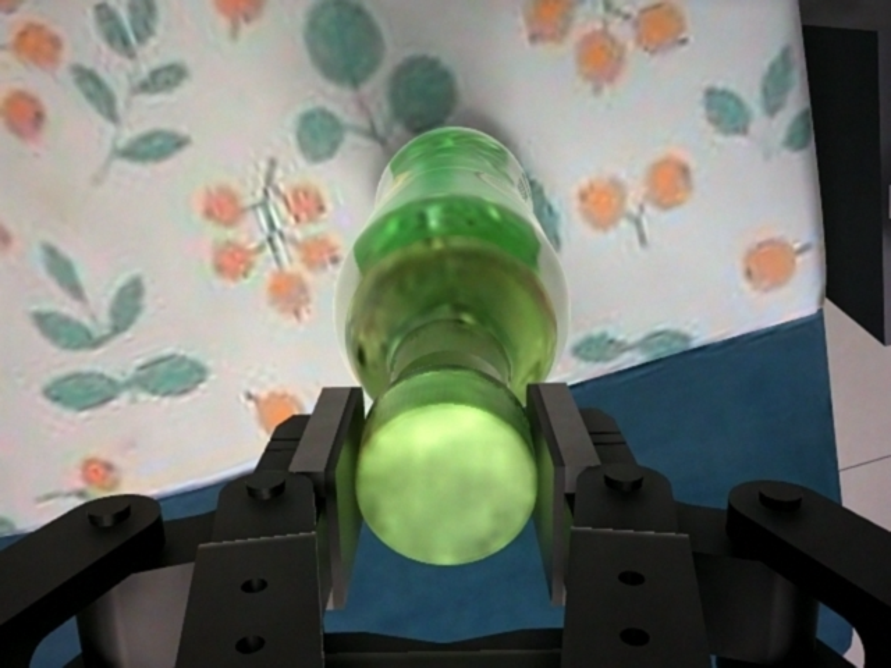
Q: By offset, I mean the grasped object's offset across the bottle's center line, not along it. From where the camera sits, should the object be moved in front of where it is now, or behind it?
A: behind
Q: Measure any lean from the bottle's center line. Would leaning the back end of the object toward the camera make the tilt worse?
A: Yes
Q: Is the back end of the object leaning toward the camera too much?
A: Yes
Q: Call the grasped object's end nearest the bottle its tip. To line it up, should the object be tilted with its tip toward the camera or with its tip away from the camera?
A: Tilt it 3° with its tip toward the camera.
